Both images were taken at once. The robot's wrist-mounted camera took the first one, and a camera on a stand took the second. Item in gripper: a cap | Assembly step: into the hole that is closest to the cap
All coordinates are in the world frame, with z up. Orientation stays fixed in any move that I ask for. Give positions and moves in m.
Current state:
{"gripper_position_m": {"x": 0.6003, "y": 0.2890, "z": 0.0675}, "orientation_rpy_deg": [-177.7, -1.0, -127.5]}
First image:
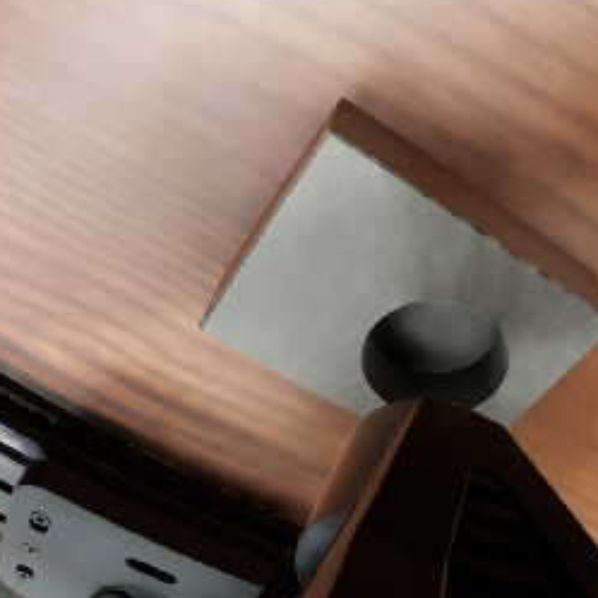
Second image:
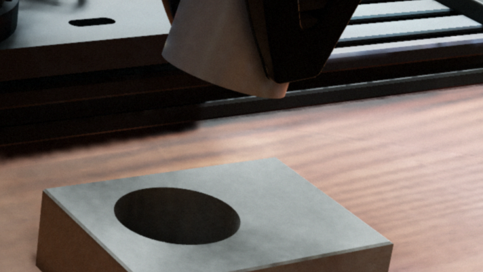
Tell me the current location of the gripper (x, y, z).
{"x": 0.6003, "y": 0.2890, "z": 0.0675}

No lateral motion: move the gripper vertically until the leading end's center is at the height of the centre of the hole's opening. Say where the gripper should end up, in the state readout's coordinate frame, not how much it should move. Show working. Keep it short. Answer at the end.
Now at {"x": 0.6003, "y": 0.2890, "z": 0.0675}
Move by {"x": 0.0000, "y": 0.0000, "z": -0.0408}
x: 0.6003 + 0.0000 = 0.6003
y: 0.2890 + 0.0000 = 0.2890
z: 0.0675 - 0.0408 = 0.0267
Answer: {"x": 0.6003, "y": 0.2890, "z": 0.0267}

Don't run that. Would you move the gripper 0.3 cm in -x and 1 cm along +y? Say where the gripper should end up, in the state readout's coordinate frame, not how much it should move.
{"x": 0.5973, "y": 0.2990, "z": 0.0675}
